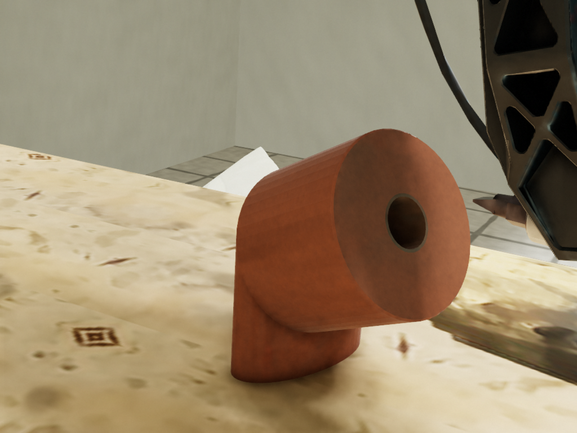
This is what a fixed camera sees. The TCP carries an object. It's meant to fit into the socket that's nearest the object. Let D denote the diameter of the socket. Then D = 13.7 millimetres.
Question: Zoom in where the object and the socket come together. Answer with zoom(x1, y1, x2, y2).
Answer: zoom(320, 70, 530, 280)
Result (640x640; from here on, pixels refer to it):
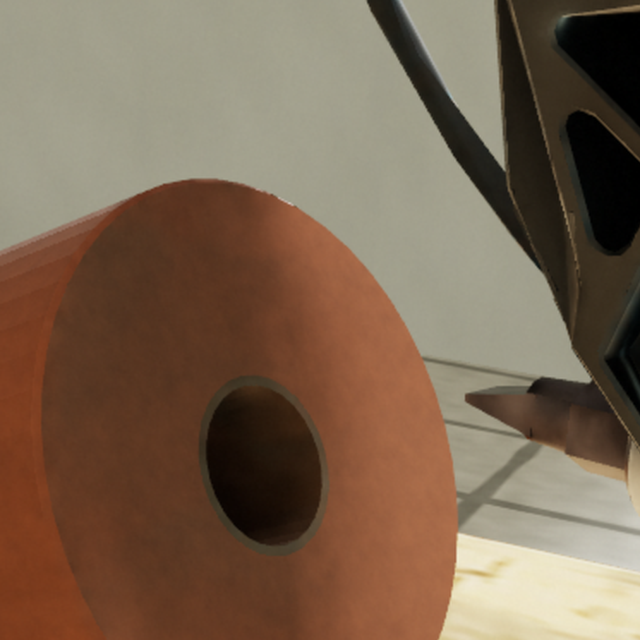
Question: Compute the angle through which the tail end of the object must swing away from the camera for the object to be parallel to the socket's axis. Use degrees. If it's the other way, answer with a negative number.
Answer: -0.5
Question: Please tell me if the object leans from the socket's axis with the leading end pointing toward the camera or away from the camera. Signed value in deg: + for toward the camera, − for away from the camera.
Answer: 0.5
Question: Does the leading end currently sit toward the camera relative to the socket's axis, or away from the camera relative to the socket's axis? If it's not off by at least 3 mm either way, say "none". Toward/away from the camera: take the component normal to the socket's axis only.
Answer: none
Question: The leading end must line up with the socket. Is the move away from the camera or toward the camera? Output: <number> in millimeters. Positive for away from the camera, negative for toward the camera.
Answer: 1.1
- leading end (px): (480, 393)
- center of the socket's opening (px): (265, 465)
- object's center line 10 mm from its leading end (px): (599, 423)
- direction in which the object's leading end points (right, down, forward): [-0.65, -0.23, 0.72]
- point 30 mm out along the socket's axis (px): (565, 389)
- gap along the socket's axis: 23.6 mm
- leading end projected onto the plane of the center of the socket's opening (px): (252, 453)
